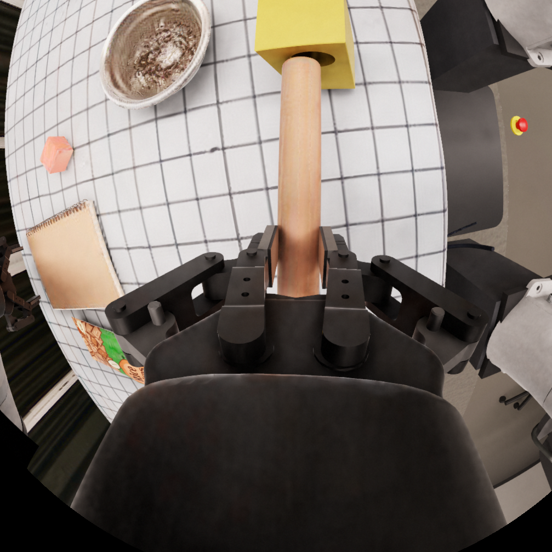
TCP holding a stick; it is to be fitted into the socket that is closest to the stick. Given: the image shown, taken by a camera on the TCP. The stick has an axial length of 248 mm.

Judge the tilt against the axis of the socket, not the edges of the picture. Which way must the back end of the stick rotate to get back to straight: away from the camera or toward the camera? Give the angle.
Away from the camera, 10.7°
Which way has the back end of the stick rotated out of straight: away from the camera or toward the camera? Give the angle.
Toward the camera, 10.7°
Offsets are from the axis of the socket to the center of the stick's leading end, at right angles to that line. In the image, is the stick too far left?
Yes
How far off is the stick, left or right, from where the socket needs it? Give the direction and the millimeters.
7.8 mm left
